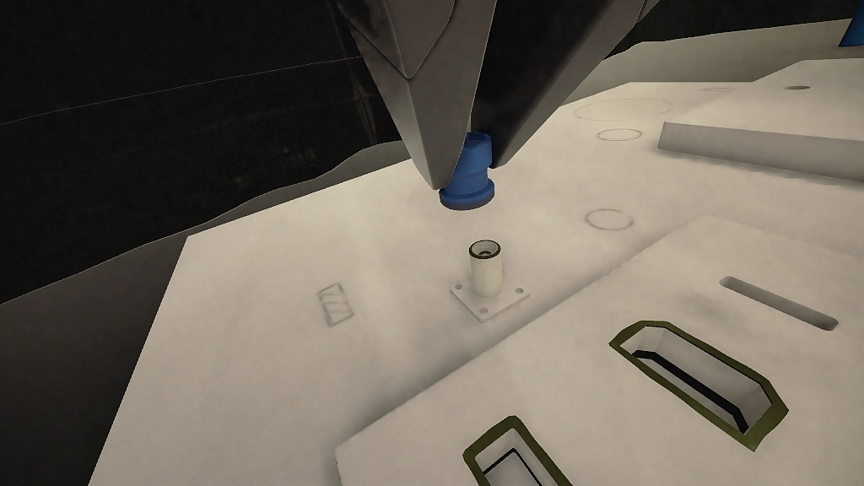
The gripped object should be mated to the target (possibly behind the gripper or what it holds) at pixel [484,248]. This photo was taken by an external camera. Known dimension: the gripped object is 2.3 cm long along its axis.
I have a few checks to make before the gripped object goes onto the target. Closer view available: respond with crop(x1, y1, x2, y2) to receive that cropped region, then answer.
crop(390, 130, 550, 290)
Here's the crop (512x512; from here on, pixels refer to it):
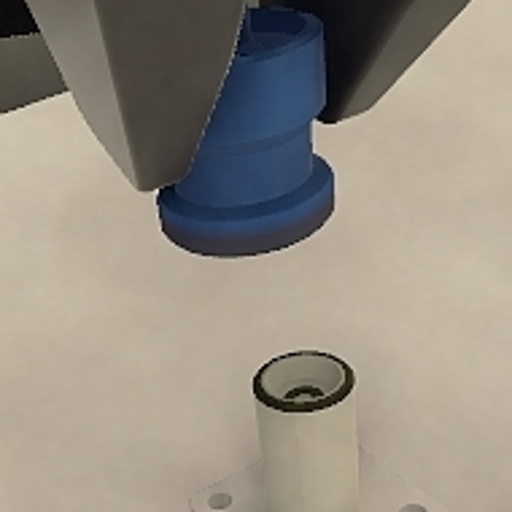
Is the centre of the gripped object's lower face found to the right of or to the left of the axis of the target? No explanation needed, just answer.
left
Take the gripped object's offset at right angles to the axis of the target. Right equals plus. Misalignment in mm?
-3.1 mm
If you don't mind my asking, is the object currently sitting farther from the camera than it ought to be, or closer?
farther
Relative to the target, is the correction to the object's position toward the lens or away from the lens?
Toward the lens
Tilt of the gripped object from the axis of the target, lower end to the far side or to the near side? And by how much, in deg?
far side, 1°
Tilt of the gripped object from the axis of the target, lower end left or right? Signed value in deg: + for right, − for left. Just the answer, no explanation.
-1
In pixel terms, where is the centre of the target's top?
[302, 377]
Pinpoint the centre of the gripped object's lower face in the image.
[247, 217]
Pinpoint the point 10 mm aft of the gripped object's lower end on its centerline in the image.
[235, 103]
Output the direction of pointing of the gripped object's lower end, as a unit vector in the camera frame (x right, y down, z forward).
[0.16, 0.81, 0.57]
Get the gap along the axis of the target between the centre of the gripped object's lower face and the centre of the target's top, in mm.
12.2 mm
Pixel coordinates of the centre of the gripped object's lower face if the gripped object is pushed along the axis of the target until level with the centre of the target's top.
[261, 338]
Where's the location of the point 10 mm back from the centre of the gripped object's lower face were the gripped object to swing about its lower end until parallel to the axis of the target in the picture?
[234, 102]
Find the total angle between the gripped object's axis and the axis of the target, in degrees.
1°
